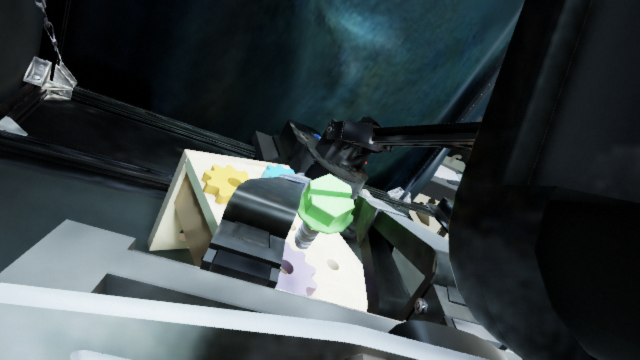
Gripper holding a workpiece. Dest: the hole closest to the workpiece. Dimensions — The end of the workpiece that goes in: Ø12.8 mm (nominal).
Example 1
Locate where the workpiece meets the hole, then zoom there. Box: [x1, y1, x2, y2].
[240, 180, 350, 290]
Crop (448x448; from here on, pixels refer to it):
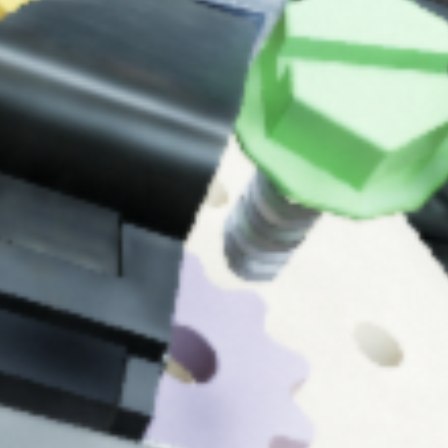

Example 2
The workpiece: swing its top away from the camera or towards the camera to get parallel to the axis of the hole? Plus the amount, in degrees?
26° away
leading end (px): [253, 253]
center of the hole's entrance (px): [184, 352]
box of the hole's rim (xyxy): [150, 322, 218, 383]
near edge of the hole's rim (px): [169, 374]
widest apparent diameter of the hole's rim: 77 px
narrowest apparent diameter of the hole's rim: 51 px
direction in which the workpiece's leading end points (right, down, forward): [-0.32, 0.57, 0.75]
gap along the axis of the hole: 25.5 mm
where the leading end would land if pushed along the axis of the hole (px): [185, 354]
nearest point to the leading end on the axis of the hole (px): [252, 250]
